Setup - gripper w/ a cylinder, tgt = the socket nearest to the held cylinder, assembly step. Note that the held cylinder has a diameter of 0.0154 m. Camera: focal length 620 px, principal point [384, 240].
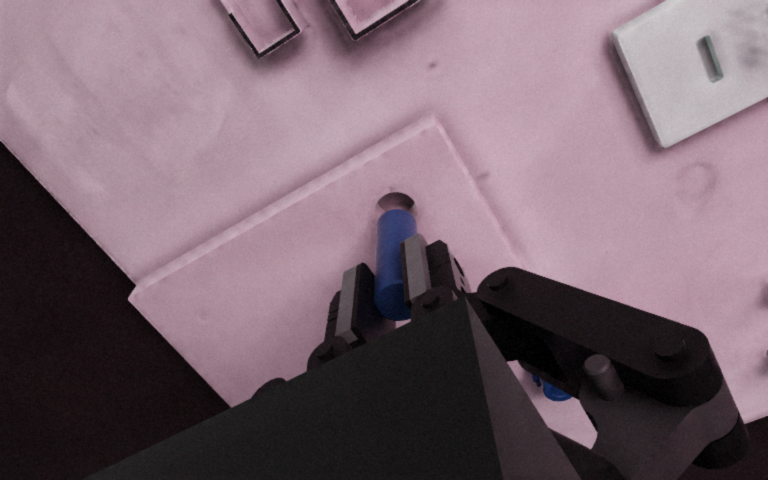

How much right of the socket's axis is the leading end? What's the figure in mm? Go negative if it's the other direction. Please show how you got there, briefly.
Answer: Leading end at [396, 226], socket at [395, 211]
Gap along the axis ≈ 8.8 mm
Pushed straight in, it lands at [396, 216]
Its miss has a component of 1.0 px right
Scale that way ≈ 2.59 px/mm
Offset = 1.0 / 2.59 = 0.4 mm
=> 0.4
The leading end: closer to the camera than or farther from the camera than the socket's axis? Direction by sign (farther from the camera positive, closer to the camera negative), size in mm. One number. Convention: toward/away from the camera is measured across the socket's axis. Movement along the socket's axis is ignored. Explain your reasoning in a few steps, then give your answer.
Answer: Leading end at [396, 226], socket at [395, 211]
Gap along the axis ≈ 8.8 mm
Pushed straight in, it lands at [396, 216]
Its miss has a component of 4.2 px farther from the camera
Scale that way ≈ 2.33 px/mm
Offset = 4.2 / 2.33 = 1.8 mm
=> 1.8
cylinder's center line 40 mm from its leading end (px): [398, 286]
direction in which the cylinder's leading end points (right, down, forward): [0.00, -0.49, 0.87]
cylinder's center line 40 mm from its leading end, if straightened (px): [395, 284]
